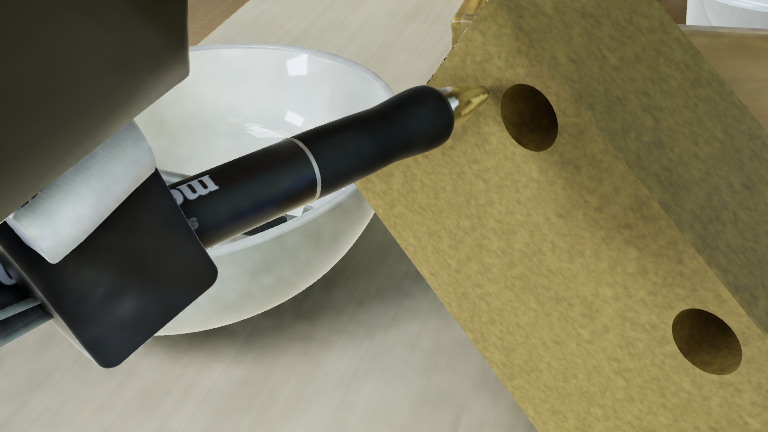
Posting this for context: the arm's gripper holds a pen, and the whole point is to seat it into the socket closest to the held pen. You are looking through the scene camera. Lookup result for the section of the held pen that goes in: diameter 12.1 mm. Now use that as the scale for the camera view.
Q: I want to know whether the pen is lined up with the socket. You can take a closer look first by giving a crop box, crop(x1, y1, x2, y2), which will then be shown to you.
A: crop(310, 0, 650, 340)
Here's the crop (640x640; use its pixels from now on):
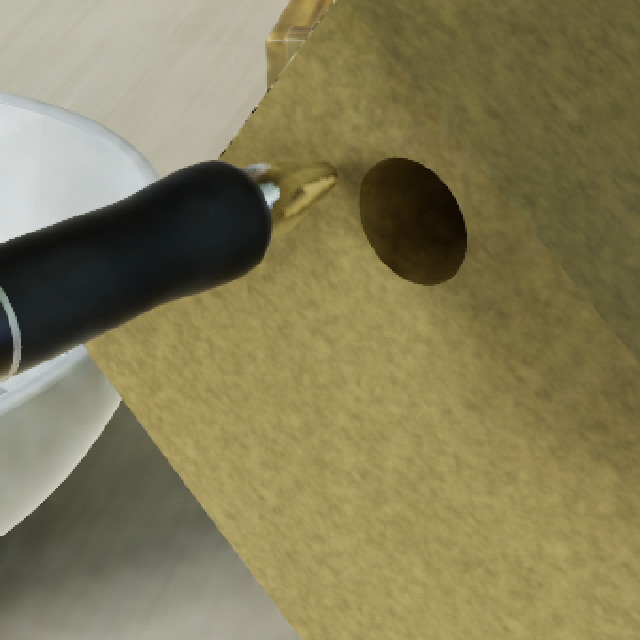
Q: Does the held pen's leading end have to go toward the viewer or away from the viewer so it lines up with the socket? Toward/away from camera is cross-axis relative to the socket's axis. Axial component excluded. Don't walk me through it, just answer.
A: toward
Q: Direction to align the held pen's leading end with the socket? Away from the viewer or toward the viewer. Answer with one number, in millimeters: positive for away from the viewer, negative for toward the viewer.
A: -5
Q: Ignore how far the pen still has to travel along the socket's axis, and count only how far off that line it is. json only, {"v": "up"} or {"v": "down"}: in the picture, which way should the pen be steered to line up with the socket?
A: {"v": "down"}
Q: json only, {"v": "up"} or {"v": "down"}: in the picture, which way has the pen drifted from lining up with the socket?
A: {"v": "up"}
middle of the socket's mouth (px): [411, 222]
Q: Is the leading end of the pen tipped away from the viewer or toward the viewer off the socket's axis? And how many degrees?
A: away, 2°
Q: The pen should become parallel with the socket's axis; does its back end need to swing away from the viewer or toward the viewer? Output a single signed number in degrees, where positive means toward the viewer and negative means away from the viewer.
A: -2
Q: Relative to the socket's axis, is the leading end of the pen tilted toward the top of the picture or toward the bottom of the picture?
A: down
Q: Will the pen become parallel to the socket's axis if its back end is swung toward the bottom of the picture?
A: yes
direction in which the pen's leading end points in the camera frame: [0.73, -0.36, 0.58]
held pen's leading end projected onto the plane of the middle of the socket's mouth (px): [342, 166]
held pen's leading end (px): [329, 173]
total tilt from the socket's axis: 5°
